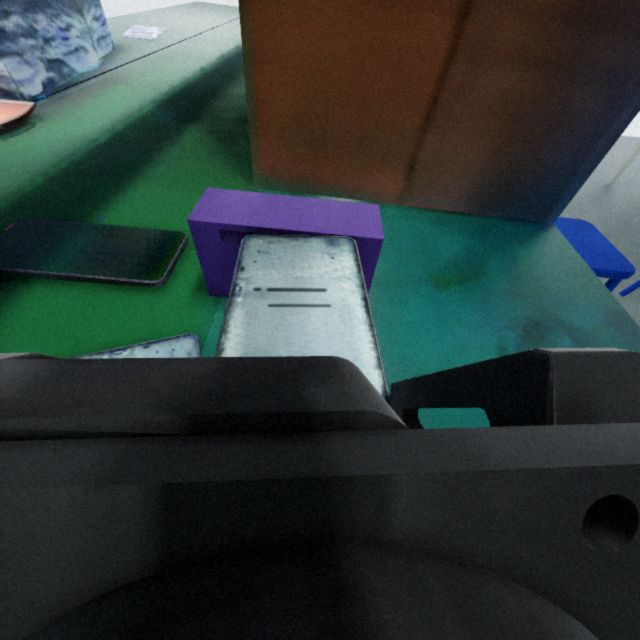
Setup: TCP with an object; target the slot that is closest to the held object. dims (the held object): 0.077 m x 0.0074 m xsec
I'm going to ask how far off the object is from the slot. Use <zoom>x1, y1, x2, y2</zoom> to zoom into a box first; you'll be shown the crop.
<zoom>120, 70, 400, 350</zoom>
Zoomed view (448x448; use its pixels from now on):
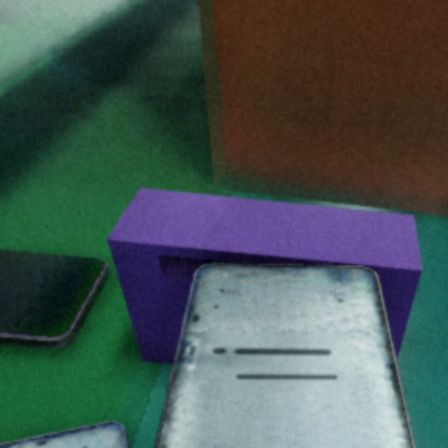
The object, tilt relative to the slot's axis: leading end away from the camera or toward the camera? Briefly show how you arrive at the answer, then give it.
If it were straight, the object would be seen about 35° from end-on
It's seen about 33° from end-on
Its tail end leans 35 - 33 = 2° toward the camera, so its leading end points away from the camera
So: away
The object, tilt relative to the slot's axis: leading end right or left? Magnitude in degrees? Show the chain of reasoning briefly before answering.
Leading end at (287,271)
50 mm back along its center line: (287,349)
If it were straight, that would be at (273,351)
The difference has a component of 12.6 px right
At about 2.75 px/mm, that's 12.6 / 2.75 = 4.6 mm
Its tail end leans asin(4.6 / 50) = 5° that way, so its leading end points left
So: left, 5°
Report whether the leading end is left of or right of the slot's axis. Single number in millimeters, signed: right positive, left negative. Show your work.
Leading end at (287,271), slot at (248,273)
Gap along the axis ≈ 7.0 mm
Pushed straight in, it lands at (289,262)
Its miss has a component of 38.0 px right
Scale that way ≈ 2.26 px/mm
Offset = 38.0 / 2.26 = 16.8 mm
So: +16.8
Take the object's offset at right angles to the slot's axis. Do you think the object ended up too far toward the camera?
Yes
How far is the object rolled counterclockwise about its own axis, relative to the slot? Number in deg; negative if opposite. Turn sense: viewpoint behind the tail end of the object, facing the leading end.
+1
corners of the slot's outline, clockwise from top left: (158,254), (336,272), (334,290), (162,274)
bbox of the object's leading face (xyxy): [205, 262, 367, 279]
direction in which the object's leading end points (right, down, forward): [-0.04, -0.75, 0.66]
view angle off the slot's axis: 36°
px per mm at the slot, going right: 2.2
